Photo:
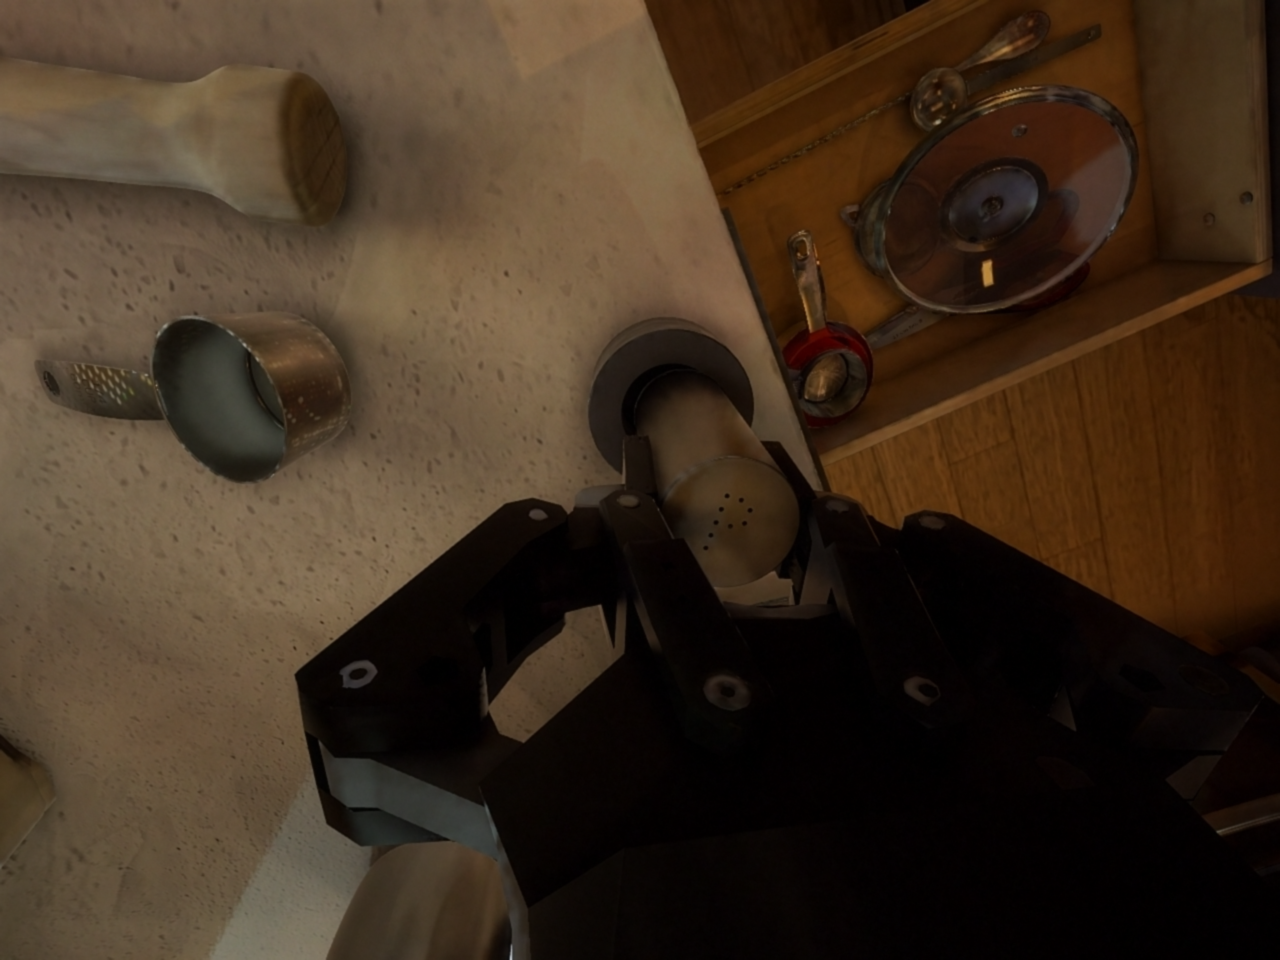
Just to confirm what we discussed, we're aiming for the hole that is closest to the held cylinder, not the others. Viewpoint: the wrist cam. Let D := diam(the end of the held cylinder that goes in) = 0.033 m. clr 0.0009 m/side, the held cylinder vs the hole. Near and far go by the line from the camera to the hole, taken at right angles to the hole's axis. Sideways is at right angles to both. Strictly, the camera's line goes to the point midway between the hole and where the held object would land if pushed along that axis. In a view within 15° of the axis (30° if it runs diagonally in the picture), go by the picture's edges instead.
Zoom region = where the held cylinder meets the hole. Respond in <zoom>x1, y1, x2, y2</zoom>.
<zoom>520, 330, 760, 570</zoom>
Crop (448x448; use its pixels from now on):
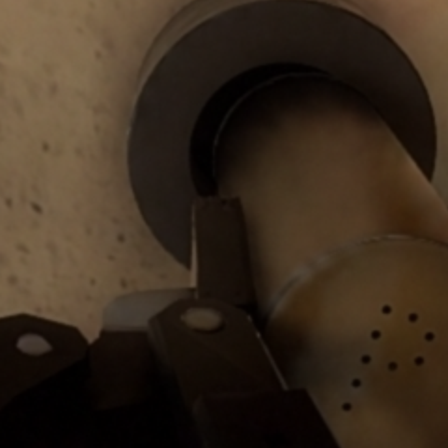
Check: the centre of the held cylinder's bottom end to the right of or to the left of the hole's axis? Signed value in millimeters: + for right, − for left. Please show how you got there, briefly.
Leading end at (302, 161), hole at (283, 156)
Gap along the axis ≈ 2.4 mm
Pushed straight in, it lands at (301, 158)
Its miss has a component of 16.5 px right
Scale that way ≈ 5.48 px/mm
Offset = 16.5 / 5.48 = 3.0 mm
Final answer: 3.0
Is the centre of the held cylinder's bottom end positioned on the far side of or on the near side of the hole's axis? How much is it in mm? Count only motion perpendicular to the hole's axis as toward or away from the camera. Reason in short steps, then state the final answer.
Leading end at (302, 161), hole at (283, 156)
Gap along the axis ≈ 2.4 mm
Pushed straight in, it lands at (301, 158)
Its miss has a component of 7.4 px to the far side
Scale that way ≈ 5.21 px/mm
Offset = 7.4 / 5.21 = 1.4 mm
Final answer: Far side, 1.4 mm
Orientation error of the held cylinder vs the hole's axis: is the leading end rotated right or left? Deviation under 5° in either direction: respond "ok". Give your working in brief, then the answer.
Leading end at (302, 161)
50 mm back along its center line: (346, 265)
If it were straight, that would be at (342, 266)
The difference has a component of 4.0 px right
At about 7.13 px/mm, that's 4.0 / 7.13 = 0.6 mm
Its rear end leans asin(0.6 / 50) = 1° that way, so its leading end points left
Final answer: ok
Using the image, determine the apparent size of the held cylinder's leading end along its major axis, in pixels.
181 px
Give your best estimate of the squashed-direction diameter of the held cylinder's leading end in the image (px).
172 px
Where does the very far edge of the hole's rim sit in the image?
(312, 239)
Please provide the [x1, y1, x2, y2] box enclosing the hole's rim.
[188, 62, 376, 244]
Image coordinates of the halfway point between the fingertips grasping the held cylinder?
(330, 263)
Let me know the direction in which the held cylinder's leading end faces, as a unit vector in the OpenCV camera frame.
[-0.06, -0.39, 0.92]
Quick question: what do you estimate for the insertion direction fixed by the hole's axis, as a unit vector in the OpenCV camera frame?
[-0.05, -0.39, 0.92]
